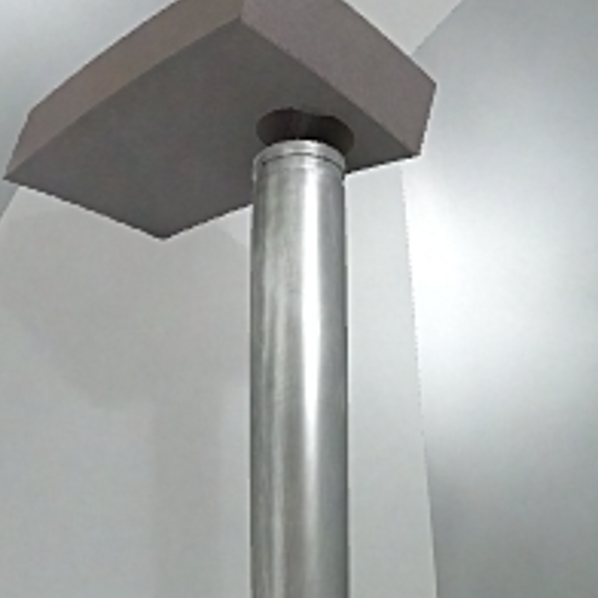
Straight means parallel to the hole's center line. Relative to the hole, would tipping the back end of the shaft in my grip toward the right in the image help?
No
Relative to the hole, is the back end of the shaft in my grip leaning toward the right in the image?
Yes
